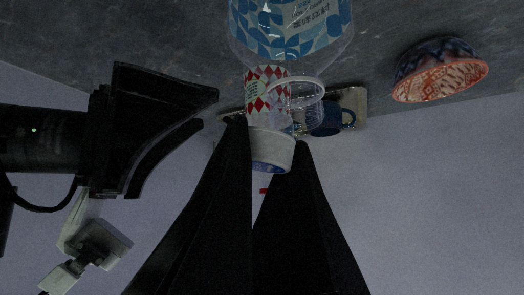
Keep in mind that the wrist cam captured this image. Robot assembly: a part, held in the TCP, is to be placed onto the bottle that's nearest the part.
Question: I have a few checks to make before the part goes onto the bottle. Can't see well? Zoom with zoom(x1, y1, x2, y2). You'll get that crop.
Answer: zoom(170, 50, 350, 230)
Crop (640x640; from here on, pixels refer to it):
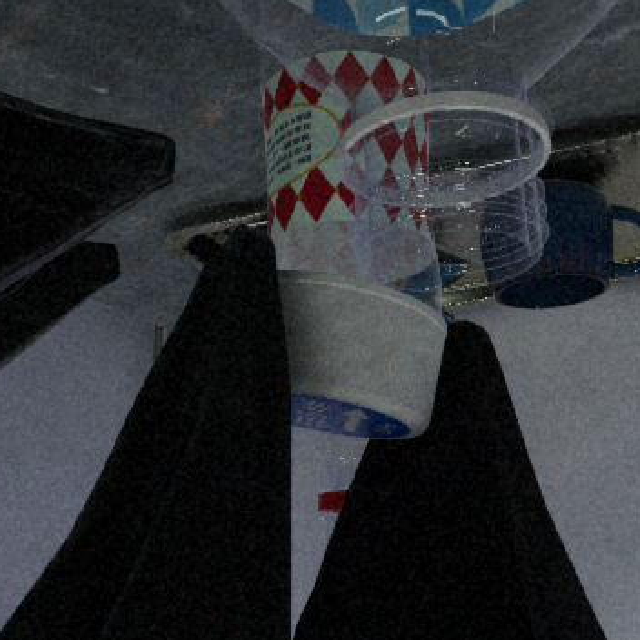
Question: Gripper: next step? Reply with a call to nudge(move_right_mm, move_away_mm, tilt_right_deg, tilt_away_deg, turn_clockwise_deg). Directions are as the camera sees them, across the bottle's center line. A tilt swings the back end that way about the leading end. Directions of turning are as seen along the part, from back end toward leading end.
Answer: nudge(15.0, -2.4, 12, 2, 0)
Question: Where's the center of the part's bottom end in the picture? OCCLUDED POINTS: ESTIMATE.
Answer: [338, 312]
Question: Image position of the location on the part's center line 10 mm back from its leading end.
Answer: [325, 381]
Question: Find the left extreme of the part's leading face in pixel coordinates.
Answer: [234, 297]
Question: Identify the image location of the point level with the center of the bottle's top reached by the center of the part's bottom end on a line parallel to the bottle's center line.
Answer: [337, 276]
